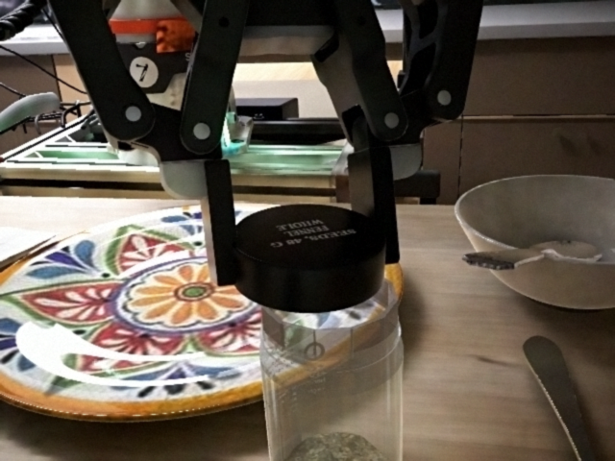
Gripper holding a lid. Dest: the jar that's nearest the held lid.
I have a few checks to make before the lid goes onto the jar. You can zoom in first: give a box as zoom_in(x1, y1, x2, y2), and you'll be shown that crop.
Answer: zoom_in(190, 120, 470, 400)
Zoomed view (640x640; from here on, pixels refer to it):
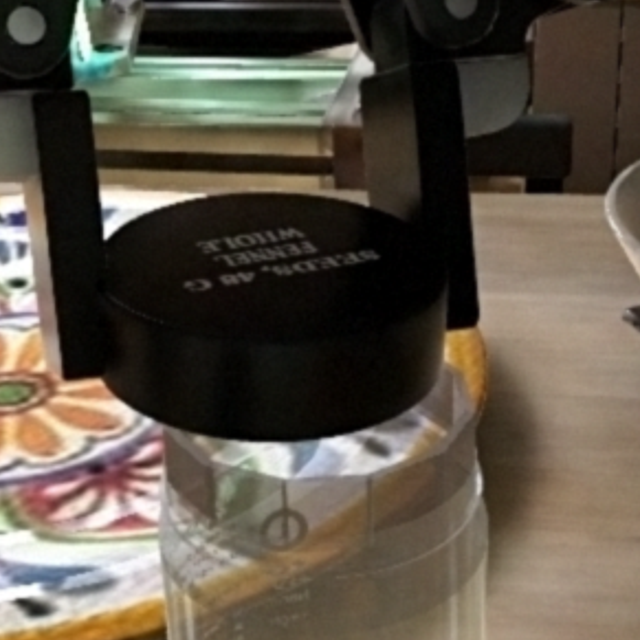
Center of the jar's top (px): x=316, y=399
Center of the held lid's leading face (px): x=268, y=348
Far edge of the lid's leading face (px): x=267, y=272
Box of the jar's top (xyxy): [162, 330, 473, 484]
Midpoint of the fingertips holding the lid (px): x=259, y=362
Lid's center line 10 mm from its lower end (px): x=269, y=281
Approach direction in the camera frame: [0.05, 0.92, 0.39]
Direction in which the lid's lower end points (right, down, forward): [-0.01, 0.91, 0.42]
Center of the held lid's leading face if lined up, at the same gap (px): x=315, y=368
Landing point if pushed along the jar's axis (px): x=270, y=378
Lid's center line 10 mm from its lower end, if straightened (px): x=265, y=280
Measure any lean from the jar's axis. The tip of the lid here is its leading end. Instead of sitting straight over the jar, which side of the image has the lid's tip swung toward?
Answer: Left
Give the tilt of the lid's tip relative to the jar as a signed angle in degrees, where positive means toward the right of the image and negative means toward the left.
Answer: -3.5°
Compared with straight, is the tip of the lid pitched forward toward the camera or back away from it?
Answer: The tip is pitched back away from the camera.
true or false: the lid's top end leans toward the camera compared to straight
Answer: true
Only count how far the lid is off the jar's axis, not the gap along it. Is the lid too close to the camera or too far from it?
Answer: Too far
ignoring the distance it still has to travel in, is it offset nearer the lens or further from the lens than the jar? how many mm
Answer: further from the lens, 6.4 mm
